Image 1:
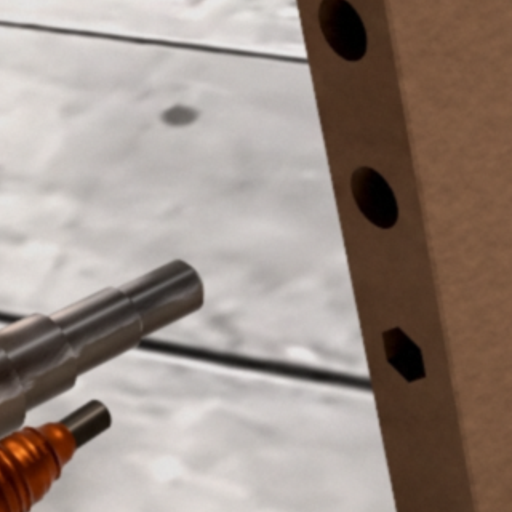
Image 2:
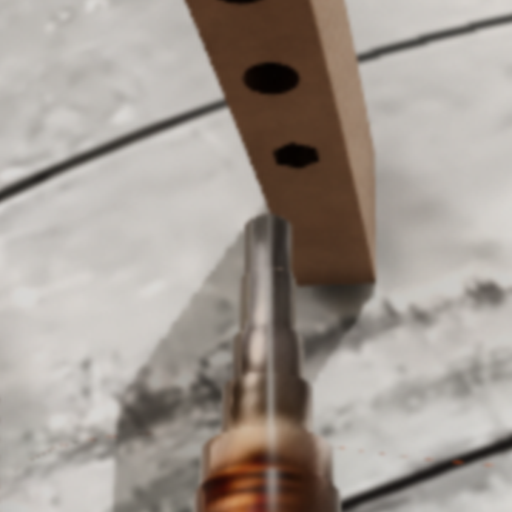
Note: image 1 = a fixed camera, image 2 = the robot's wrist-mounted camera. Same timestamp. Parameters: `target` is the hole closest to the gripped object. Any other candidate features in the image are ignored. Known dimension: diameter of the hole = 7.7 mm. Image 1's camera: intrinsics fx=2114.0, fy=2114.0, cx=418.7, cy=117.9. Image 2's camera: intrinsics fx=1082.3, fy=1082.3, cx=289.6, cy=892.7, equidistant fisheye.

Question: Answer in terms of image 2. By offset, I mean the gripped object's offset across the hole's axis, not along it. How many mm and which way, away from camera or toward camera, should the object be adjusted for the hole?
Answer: 2.6 mm away from the camera.
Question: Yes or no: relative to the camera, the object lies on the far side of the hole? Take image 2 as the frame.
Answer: No
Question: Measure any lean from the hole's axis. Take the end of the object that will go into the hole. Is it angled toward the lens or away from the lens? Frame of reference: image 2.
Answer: Away from the lens
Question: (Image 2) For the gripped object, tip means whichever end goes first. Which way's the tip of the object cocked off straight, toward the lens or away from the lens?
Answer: Away
